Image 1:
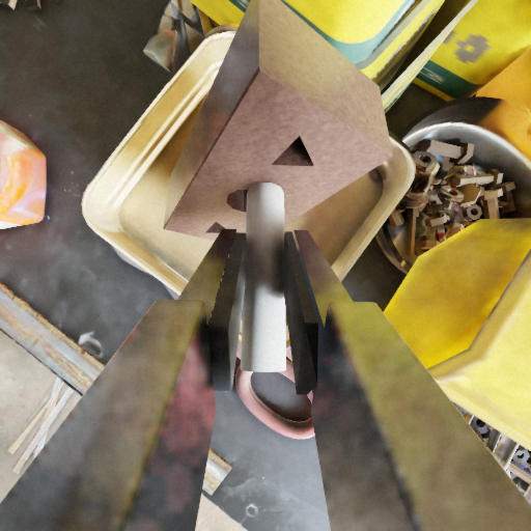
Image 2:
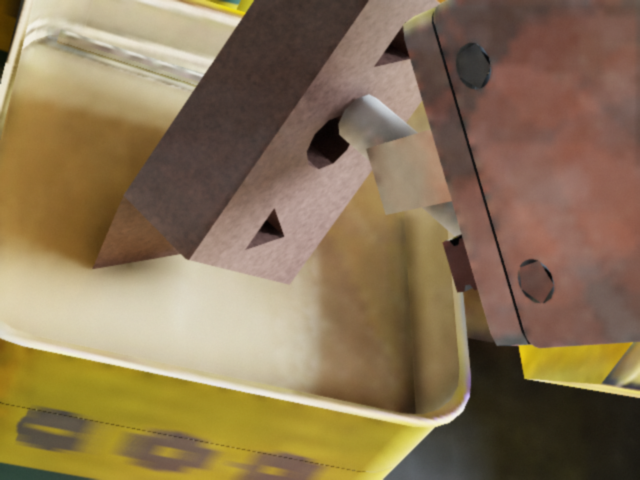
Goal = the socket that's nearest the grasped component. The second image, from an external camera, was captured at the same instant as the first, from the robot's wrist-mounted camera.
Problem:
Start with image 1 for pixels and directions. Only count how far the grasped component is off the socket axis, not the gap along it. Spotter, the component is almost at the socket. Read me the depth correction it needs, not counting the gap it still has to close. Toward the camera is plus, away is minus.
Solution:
-6 mm
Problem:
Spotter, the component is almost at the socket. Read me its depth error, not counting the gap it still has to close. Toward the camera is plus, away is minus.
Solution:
+6 mm
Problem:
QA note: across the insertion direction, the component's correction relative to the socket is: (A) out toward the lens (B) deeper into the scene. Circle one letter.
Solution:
B
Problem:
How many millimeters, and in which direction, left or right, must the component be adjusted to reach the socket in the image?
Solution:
6 mm, left
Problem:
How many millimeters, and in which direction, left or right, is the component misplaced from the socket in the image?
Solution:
6 mm, right
